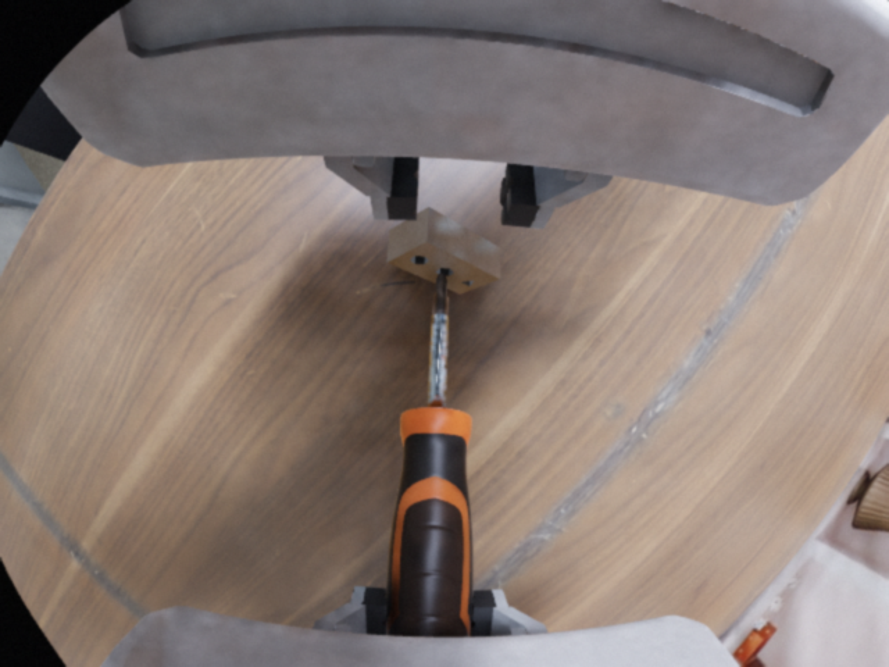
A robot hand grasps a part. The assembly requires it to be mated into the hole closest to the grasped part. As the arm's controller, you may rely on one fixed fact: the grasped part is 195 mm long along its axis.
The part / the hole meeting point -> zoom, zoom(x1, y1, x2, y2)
zoom(360, 220, 500, 360)
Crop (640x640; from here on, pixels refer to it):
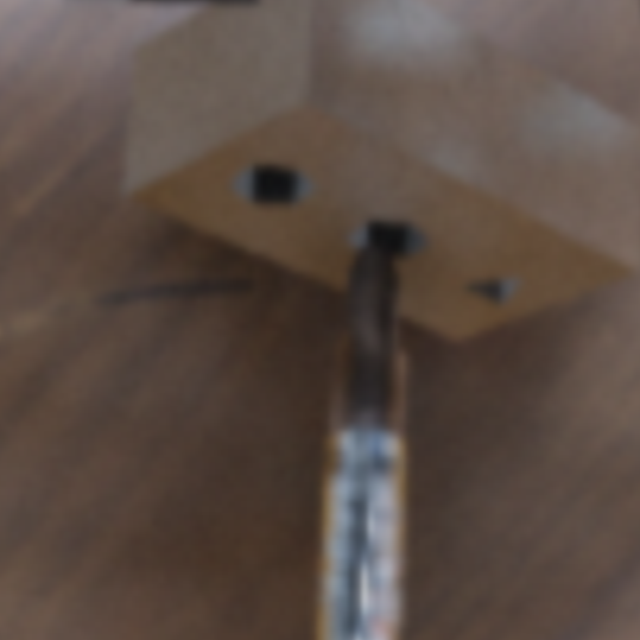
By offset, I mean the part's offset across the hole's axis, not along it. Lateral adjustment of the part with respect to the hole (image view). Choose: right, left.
Right
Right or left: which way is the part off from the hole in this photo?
It's off to the left.
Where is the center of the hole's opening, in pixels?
(388, 239)
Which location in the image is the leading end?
(374, 247)
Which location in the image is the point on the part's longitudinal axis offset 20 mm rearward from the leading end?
(368, 406)
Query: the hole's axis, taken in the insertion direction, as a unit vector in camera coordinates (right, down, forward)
[0.03, -0.94, 0.33]
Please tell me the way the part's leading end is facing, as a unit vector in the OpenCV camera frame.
[0.03, -0.92, 0.39]
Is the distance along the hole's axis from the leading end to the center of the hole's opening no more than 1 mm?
Yes
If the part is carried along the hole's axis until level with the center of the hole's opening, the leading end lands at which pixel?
(374, 246)
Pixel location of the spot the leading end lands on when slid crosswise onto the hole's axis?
(388, 240)
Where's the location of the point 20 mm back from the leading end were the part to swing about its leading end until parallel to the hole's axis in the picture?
(369, 412)
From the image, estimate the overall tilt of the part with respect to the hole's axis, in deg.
4
